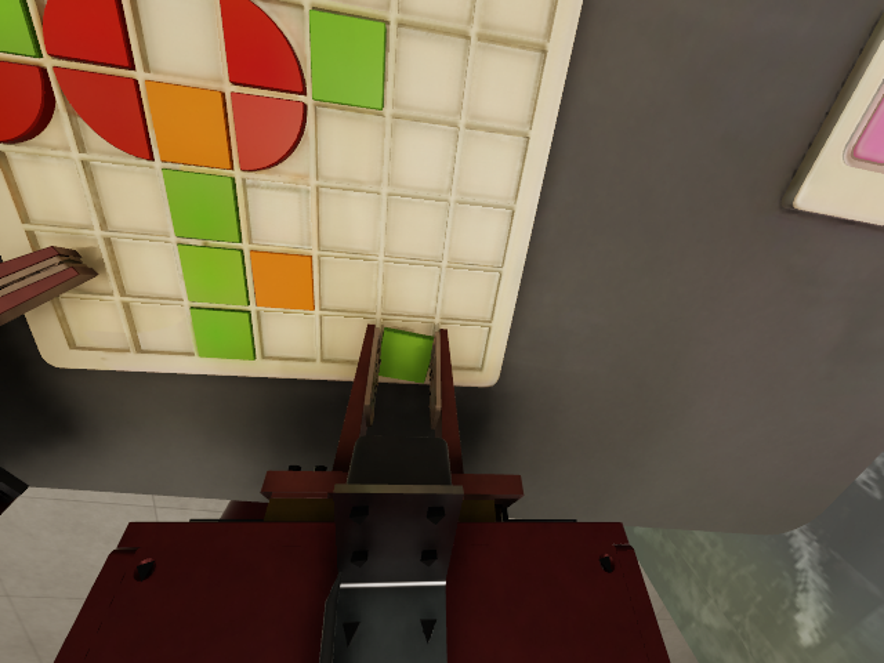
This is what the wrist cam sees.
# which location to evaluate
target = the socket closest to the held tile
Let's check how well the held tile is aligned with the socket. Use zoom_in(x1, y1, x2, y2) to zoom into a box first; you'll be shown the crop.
zoom_in(340, 260, 480, 400)
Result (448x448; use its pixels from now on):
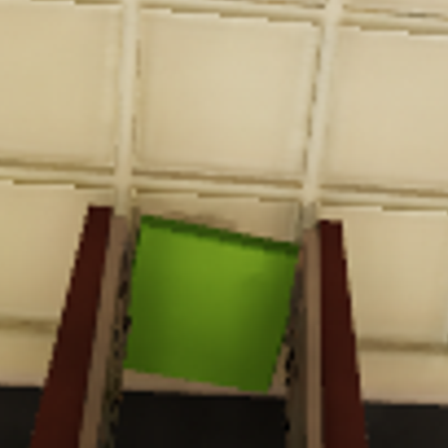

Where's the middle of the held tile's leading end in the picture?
(207, 300)

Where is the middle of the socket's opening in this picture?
(209, 271)

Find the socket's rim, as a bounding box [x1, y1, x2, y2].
[121, 187, 302, 348]

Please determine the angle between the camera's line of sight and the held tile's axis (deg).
29

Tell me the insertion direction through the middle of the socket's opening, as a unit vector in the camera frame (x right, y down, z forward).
[-0.08, -0.41, 0.91]

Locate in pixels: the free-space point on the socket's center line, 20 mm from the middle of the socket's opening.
(205, 333)

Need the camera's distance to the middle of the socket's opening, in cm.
16.8 cm

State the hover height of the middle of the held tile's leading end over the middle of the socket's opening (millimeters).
0.7

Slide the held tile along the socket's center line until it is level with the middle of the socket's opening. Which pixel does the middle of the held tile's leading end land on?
(207, 298)

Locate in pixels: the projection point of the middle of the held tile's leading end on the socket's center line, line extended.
(209, 273)

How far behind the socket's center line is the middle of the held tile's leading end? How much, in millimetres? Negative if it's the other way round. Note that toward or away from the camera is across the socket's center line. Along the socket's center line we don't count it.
4.9

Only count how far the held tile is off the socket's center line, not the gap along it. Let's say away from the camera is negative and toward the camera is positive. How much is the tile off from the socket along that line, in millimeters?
-4.9 mm

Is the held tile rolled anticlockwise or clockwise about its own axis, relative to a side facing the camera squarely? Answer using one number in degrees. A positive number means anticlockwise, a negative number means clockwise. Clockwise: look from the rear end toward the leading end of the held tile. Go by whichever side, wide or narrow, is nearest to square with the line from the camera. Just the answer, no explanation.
-8

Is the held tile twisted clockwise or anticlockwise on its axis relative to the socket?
clockwise

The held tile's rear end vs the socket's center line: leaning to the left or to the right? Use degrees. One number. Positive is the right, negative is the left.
0

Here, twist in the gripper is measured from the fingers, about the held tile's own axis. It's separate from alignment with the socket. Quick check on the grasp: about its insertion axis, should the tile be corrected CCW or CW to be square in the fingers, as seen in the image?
CCW

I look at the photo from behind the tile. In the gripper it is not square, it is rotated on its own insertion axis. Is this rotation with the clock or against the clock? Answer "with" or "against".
with
